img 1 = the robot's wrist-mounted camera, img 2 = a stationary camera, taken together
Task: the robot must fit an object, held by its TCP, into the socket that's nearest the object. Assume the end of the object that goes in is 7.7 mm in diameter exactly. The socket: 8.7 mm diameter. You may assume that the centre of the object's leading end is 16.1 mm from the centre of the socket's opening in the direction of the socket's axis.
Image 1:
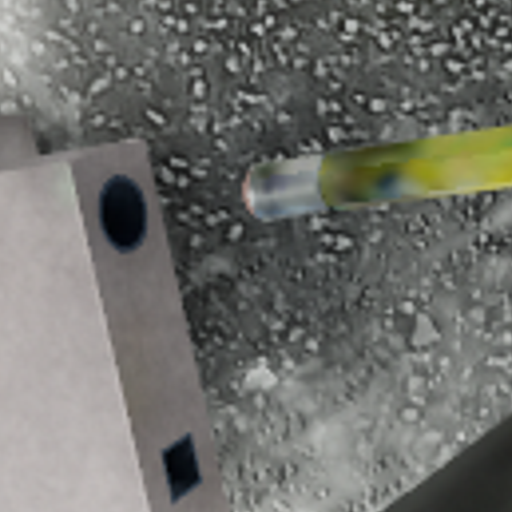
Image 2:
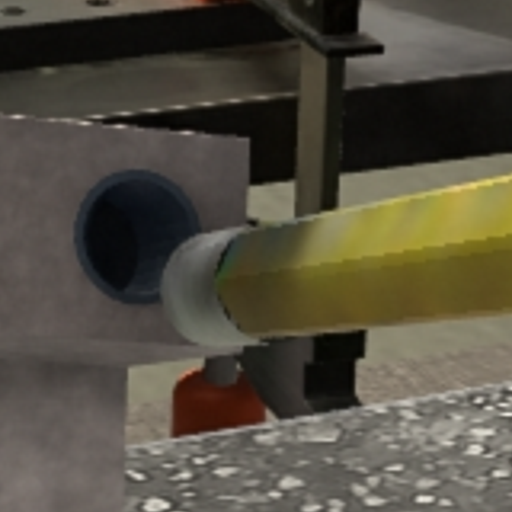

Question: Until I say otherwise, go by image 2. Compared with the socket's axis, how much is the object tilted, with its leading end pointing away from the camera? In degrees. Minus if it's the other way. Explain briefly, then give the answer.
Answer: If it were straight, the object would be seen about 23° from end-on
It's seen about 21° from end-on
Its rear end leans 23 - 21 = 2° towards the camera, so its leading end points away from the camera
=> 2
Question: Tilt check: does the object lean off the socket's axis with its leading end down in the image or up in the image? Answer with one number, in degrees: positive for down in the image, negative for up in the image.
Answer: -1
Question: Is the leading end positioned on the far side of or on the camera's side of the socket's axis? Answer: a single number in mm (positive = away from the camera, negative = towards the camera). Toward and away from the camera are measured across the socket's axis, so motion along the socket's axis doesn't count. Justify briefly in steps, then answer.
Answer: Image 2: leading end at (202, 291), socket at (138, 237)
Image 1: leading end at (254, 195), socket at (123, 213)
Let g be the gap along the axis, d the offset away from image 2's camera, and s the offset downward in image 2
s ≈ 4.8 mm
In image 2 it looks 3.3 mm out along the axis: 0.37 g + 0.93 d - 0.03 s = 3.3
In image 1 it looks 16.2 mm out along the axis: 0.8 g - 0.24 d + 0.55 s = 16.2
Solving: g = 16.1 mm, d = -2.7 mm
=> -2.7
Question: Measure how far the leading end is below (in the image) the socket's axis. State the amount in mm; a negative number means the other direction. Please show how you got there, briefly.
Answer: Leading end at (202, 291), socket at (138, 237)
Gap along the axis ≈ 16.1 mm
Pushed straight in, it lands at (119, 307)
Its miss has a component of 64.8 px down in the image
Scale that way ≈ 13.46 px/mm
Offset = 64.8 / 13.46 = 4.8 mm
=> 4.8
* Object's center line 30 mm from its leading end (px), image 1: (466, 165)
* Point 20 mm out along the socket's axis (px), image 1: (256, 191)
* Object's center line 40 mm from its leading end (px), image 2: (467, 253)
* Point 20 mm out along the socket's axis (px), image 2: (244, 209)
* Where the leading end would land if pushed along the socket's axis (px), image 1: (149, 213)
